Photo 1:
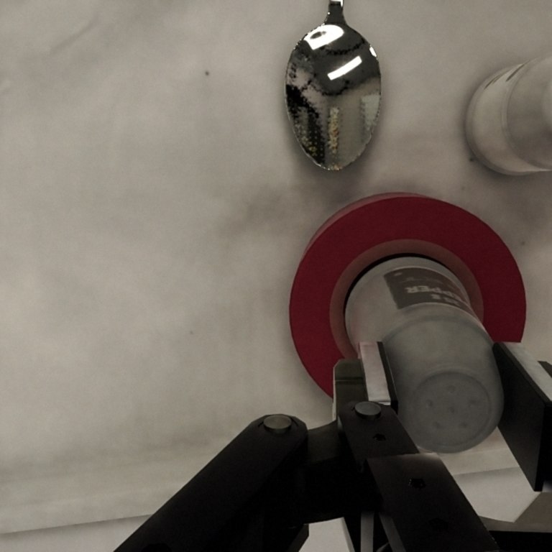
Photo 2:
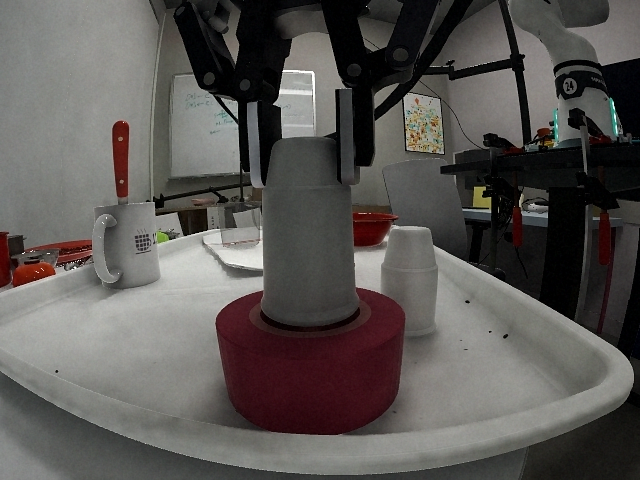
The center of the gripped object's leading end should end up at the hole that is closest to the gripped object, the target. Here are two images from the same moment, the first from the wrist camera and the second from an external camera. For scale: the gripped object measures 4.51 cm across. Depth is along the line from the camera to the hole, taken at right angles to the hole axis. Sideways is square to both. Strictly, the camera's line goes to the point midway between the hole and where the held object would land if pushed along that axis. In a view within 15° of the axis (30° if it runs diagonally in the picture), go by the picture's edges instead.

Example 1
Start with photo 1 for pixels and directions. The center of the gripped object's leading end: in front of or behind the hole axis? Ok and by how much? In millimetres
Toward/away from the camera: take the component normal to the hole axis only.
0.1 mm in front

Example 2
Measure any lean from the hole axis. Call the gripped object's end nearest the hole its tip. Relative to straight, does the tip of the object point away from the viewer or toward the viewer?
toward

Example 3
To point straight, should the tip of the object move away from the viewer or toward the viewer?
away

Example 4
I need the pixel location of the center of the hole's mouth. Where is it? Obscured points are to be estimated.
(405, 314)

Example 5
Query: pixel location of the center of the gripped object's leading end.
(406, 316)

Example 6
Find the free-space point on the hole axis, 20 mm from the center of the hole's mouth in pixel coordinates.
(412, 328)

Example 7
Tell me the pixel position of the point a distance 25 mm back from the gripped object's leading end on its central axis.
(418, 340)

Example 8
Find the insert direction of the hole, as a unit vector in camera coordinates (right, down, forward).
[0.09, -0.18, 0.98]

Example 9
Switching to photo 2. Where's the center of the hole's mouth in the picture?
(310, 310)

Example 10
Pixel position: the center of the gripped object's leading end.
(310, 303)

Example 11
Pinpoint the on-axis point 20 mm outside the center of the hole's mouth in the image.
(308, 268)

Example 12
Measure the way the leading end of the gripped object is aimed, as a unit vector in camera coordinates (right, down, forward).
[0.02, 0.98, 0.21]

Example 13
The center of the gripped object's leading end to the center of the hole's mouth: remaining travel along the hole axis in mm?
3.4 mm

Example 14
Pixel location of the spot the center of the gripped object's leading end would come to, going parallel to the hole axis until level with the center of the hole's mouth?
(310, 310)

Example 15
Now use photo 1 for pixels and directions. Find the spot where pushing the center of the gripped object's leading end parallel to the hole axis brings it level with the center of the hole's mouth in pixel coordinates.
(405, 314)

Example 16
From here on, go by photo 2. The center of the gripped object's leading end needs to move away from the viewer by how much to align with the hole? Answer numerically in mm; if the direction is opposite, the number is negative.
-0.1

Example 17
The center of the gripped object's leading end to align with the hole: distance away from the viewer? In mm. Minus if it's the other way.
-0.1
